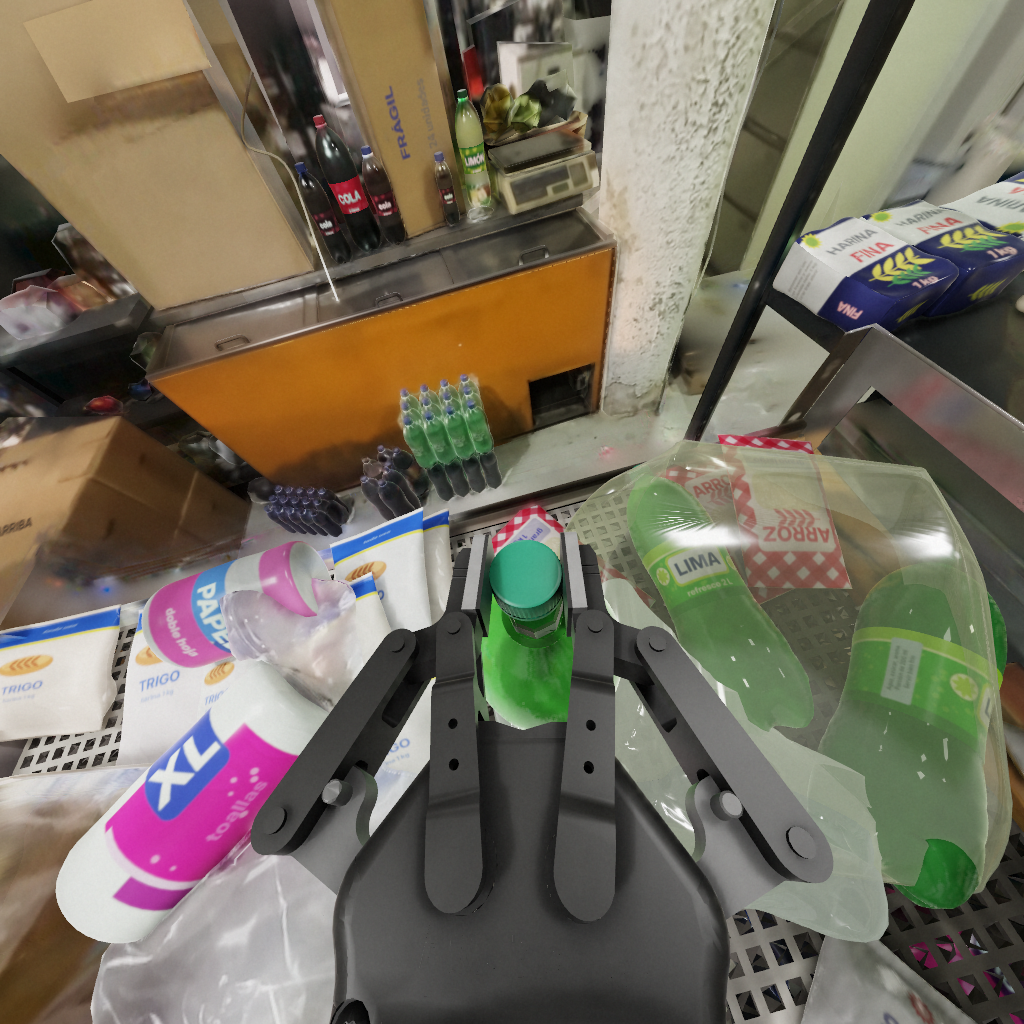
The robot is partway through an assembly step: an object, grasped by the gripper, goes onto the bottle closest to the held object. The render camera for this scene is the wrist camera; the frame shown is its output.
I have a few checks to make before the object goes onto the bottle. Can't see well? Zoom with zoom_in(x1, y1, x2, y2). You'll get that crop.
zoom_in(460, 530, 590, 660)
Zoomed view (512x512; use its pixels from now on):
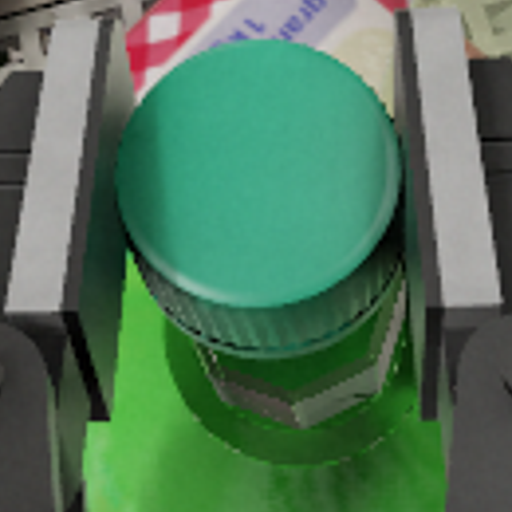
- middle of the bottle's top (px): [287, 283]
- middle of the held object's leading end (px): [269, 219]
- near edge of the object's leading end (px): [307, 354]
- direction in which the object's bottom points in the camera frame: [0.12, 0.53, 0.84]
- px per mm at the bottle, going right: 8.9
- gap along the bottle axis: 2 mm
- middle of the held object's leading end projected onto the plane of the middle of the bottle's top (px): [271, 226]
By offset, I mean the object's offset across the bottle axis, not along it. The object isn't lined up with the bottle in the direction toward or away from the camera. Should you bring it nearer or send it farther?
Nearer
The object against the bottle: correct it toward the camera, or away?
toward the camera
